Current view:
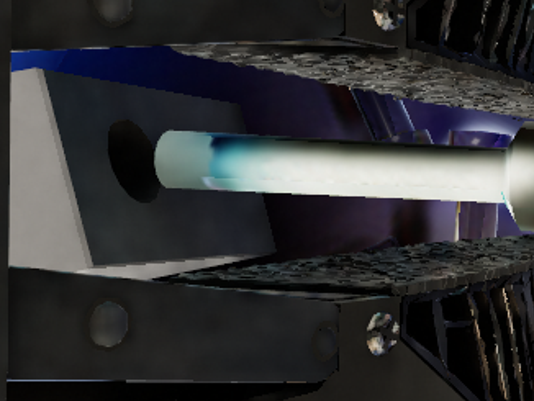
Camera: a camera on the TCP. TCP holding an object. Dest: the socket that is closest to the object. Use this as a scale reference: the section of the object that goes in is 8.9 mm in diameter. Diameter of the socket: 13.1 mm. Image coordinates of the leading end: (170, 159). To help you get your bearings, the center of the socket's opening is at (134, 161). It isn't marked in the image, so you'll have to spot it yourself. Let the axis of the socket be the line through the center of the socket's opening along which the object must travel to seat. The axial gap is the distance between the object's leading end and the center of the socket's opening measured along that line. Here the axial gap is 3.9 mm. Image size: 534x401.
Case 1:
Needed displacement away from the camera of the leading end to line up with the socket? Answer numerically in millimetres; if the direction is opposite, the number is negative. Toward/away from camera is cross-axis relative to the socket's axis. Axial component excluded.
-2.1

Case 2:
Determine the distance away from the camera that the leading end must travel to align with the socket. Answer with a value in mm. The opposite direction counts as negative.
-2.1

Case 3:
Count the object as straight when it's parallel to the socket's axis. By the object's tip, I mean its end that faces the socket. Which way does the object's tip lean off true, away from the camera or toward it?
Away

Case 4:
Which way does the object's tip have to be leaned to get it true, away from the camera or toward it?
Toward

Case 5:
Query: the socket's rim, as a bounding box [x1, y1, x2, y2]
[107, 118, 160, 203]

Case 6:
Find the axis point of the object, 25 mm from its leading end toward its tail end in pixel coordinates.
(344, 167)

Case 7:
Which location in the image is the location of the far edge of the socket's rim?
(157, 156)

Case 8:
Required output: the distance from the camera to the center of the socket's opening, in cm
22.6 cm

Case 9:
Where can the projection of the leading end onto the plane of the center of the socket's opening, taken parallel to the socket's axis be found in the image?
(143, 164)

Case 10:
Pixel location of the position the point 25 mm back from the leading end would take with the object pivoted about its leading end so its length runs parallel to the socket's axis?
(340, 126)
